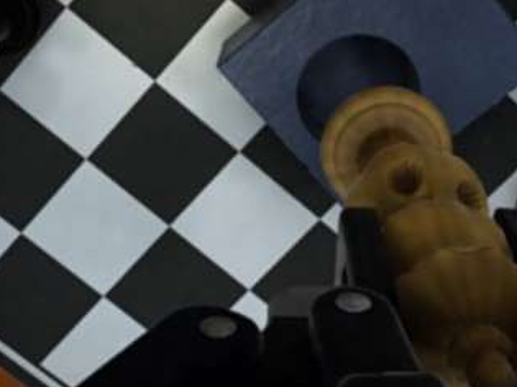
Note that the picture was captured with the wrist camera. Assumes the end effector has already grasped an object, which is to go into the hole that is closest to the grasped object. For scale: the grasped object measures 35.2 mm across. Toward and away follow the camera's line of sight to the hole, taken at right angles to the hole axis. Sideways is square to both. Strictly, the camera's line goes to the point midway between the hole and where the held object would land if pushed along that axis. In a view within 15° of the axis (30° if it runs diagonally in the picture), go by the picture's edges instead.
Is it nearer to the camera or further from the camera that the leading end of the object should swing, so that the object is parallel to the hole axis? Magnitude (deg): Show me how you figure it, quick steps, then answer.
If it were straight, the object would be seen about 20° from end-on
It's seen about 19° from end-on
Its tail end leans 20 - 19 = 1° nearer to the camera, so its leading end points further from the camera
Final answer: Nearer, 1°
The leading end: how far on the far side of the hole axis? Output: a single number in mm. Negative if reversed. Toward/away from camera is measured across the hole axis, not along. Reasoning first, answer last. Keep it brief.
Leading end at (384, 147), hole at (358, 95)
Gap along the axis ≈ 33.3 mm
Pushed straight in, it lands at (371, 113)
Its miss has a component of 20.9 px further from the camera
Scale that way ≈ 3.1 px/mm
Offset = 20.9 / 3.1 = 6.7 mm
Final answer: 6.7
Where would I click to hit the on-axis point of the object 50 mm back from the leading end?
(411, 215)
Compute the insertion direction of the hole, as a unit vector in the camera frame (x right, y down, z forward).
[0.02, -0.28, 0.96]
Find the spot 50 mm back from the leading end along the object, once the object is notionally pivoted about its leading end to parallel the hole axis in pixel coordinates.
(412, 220)
